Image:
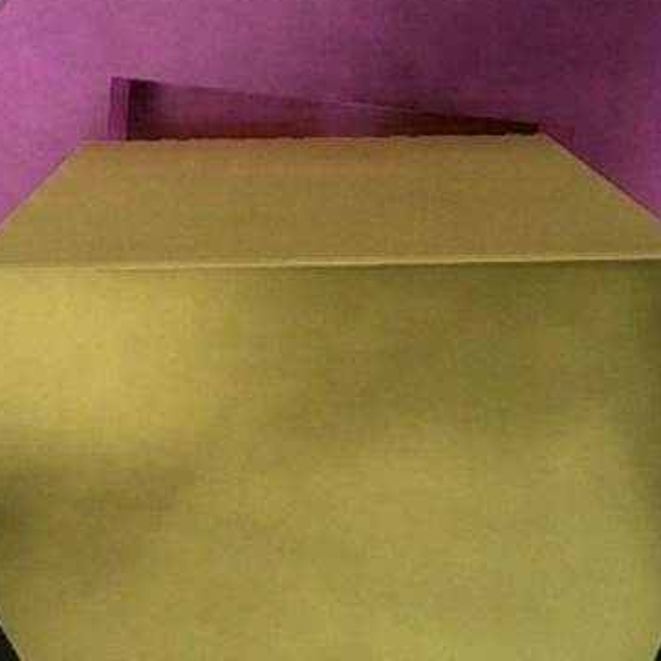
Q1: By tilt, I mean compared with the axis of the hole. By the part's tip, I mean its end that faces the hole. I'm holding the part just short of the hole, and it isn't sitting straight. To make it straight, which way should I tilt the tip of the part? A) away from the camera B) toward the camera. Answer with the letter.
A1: B
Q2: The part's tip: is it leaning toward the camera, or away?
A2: away
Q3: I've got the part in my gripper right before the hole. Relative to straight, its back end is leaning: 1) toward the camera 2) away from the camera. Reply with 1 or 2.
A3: 1
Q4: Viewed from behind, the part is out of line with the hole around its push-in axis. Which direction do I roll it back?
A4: Clockwise
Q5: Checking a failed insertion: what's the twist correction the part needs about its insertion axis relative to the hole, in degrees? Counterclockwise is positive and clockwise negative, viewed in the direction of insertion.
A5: -7°
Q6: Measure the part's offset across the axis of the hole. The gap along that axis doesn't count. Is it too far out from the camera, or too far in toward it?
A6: Too far out from the camera, 3.9 mm.
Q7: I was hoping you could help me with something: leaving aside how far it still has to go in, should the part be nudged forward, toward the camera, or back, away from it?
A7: forward
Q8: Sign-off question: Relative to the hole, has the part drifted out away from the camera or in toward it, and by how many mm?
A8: Out away from the camera, 3.9 mm
